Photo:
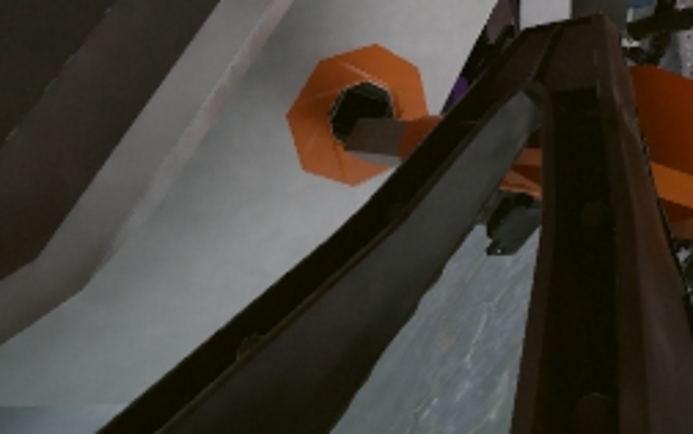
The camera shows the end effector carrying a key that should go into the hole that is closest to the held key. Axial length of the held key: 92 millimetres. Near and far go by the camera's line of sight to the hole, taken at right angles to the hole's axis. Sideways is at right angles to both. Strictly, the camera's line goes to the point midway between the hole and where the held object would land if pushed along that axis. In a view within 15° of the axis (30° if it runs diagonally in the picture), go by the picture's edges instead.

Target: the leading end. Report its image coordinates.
(358, 140)
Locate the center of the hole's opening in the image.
(365, 114)
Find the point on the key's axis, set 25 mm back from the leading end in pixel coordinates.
(433, 146)
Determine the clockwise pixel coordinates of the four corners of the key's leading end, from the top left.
(353, 120), (376, 132), (363, 160), (338, 148)
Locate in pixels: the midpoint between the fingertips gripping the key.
(641, 118)
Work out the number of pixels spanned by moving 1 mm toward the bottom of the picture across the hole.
4.4
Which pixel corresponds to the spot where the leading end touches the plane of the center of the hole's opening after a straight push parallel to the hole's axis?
(347, 135)
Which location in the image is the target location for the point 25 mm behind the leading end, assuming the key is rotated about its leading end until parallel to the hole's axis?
(419, 167)
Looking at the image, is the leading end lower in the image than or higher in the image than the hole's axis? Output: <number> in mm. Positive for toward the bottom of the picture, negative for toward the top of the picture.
5.8
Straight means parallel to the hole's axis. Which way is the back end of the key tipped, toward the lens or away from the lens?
Away from the lens
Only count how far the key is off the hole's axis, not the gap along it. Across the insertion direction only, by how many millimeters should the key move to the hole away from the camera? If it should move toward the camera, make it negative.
+1.4 mm
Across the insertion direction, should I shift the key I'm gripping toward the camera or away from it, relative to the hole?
I should shift it away from the camera.
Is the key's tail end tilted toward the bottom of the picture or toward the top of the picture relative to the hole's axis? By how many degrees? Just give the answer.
11° up
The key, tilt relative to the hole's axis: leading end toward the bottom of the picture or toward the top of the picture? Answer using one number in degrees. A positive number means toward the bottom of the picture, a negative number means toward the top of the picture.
11
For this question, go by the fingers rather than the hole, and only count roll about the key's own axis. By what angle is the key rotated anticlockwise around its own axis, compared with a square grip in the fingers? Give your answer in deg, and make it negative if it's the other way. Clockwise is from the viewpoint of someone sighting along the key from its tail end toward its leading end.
6
